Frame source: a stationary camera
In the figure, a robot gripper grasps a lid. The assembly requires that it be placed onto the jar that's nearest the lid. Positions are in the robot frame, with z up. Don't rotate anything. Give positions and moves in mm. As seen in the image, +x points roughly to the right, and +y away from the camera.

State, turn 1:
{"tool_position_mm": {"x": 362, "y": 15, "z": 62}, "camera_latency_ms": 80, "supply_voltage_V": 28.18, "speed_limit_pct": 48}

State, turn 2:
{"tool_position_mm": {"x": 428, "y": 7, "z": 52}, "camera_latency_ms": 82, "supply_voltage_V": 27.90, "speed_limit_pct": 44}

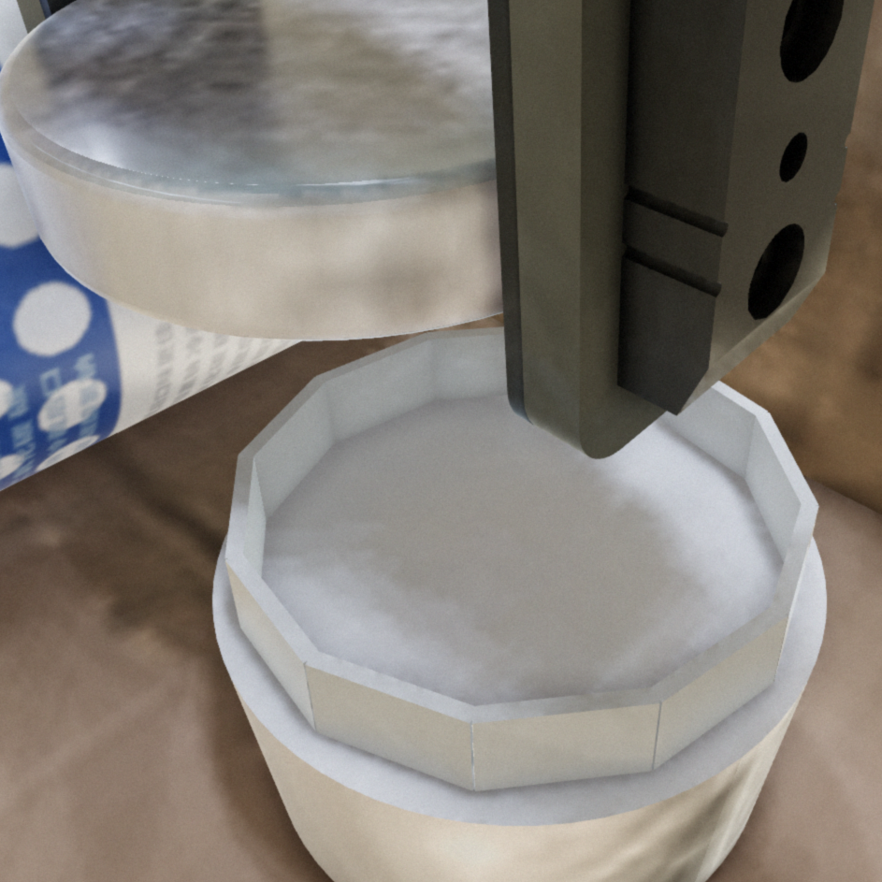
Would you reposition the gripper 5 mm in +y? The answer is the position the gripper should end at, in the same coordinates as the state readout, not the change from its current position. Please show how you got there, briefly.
Now at {"x": 428, "y": 7, "z": 52}
Move by {"x": 0, "y": 5, "z": 0}
x: 428 + 0 = 428
y: 7 + 5 = 12
z: 52 + 0 = 52
Final answer: {"x": 428, "y": 12, "z": 52}
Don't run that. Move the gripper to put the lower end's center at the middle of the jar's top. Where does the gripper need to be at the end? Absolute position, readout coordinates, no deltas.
{"x": 440, "y": -12, "z": 30}
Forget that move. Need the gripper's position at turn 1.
{"x": 362, "y": 15, "z": 62}
